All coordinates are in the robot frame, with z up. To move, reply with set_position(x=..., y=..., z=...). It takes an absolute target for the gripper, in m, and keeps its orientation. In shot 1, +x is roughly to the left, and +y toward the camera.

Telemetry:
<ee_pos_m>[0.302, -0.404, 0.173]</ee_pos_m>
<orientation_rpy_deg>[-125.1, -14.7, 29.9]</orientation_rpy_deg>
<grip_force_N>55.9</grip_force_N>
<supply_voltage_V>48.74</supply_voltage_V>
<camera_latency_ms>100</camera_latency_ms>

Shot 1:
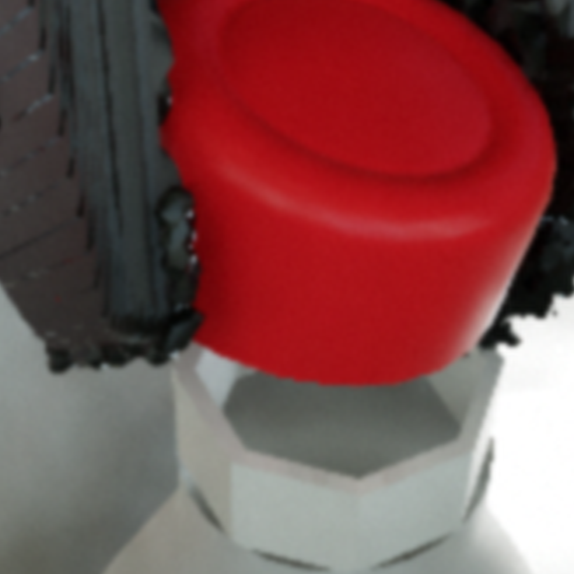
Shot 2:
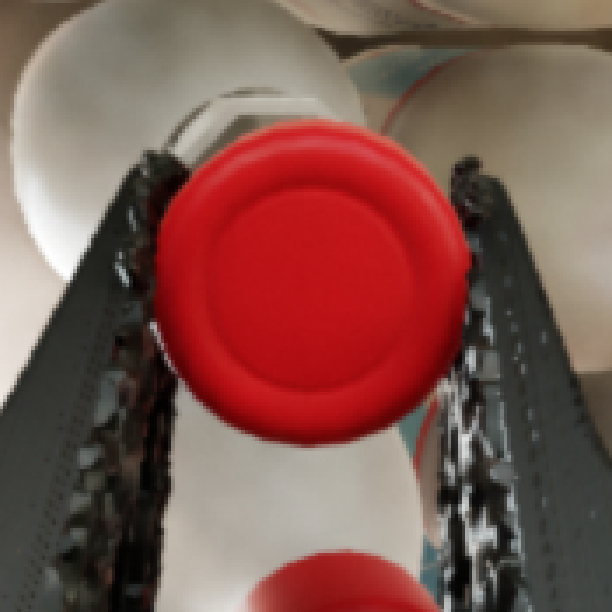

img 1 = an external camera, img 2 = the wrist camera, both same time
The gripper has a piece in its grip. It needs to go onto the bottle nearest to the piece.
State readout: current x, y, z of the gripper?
[0.302, -0.404, 0.173]

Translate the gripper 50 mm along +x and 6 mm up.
set_position(x=0.352, y=-0.404, z=0.179)

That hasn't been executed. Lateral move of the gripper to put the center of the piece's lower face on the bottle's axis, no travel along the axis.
set_position(x=0.298, y=-0.401, z=0.173)
